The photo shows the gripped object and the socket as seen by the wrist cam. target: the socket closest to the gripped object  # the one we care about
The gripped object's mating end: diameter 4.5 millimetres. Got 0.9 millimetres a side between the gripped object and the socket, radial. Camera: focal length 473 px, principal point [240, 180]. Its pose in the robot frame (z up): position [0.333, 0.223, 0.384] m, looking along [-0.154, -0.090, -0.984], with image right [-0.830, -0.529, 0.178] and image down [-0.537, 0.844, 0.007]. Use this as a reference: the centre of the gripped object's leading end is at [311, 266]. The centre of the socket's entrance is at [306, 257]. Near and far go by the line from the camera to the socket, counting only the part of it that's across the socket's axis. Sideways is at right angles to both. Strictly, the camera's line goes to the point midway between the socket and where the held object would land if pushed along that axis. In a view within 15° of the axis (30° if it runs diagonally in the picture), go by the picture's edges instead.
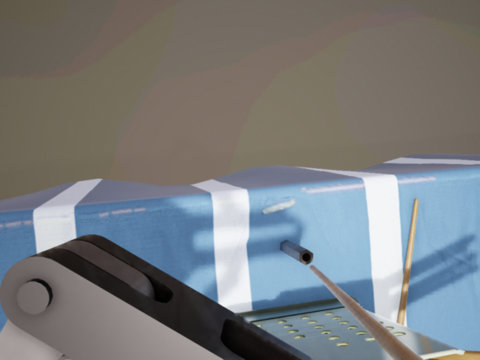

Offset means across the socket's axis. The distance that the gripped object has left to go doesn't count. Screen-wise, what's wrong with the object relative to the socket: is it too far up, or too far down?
It's too far down on the screen.
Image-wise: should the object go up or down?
Up
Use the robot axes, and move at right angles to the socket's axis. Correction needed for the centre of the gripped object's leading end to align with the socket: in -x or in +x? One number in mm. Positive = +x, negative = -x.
2
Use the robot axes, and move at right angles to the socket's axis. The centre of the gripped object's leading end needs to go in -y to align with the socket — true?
yes
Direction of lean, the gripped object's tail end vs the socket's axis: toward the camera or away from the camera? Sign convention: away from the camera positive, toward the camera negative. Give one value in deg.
-5
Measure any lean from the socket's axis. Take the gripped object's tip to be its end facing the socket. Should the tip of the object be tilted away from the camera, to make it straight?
No
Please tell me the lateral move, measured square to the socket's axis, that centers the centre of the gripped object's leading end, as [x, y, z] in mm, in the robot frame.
[1.8, -4.1, 0.0]
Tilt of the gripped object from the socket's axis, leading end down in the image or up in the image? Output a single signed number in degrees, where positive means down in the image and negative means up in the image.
-4
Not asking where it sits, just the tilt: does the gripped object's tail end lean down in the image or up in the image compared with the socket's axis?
down
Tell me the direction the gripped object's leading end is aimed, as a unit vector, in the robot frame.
[-0.09, -0.08, -0.99]
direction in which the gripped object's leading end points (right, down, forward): [-0.06, -0.02, 1.00]
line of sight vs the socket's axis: 21 degrees
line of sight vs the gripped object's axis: 17 degrees
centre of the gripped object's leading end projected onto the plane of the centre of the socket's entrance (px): [305, 263]
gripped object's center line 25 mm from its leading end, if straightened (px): [324, 274]
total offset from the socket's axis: 4 mm
